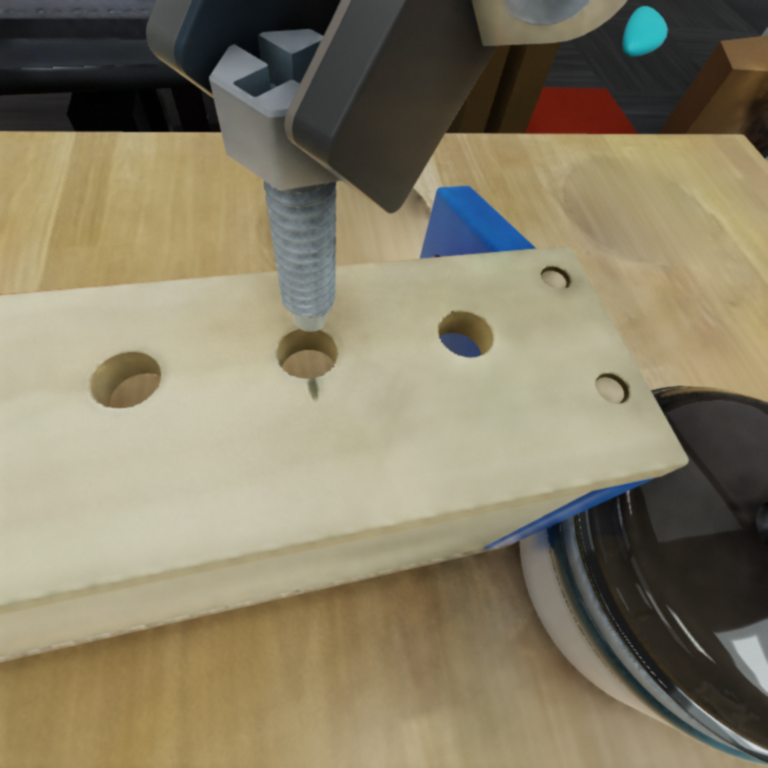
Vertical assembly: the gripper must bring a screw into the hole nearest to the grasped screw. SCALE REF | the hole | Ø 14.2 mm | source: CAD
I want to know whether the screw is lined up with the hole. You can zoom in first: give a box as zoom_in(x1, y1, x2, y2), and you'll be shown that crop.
zoom_in(150, 140, 440, 430)
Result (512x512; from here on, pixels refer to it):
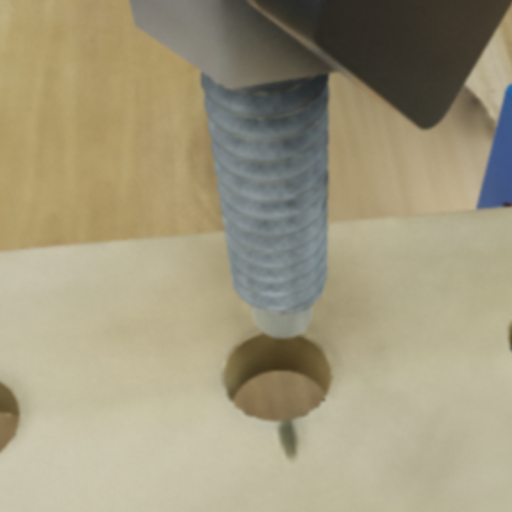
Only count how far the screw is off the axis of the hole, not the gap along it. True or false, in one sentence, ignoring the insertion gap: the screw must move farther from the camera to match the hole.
False, it must not move farther from the camera.
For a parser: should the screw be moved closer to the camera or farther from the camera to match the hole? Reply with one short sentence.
It should be moved closer to the camera.
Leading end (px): (282, 316)
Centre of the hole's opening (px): (277, 374)
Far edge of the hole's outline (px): (275, 330)
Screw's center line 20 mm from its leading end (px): (274, 201)
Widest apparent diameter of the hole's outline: 107 px
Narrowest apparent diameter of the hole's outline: 89 px
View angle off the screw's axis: 36°
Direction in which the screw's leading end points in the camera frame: [-0.10, 0.47, 0.88]
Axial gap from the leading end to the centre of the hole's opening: 10.2 mm
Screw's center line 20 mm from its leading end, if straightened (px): (276, 199)
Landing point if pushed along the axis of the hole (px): (285, 361)
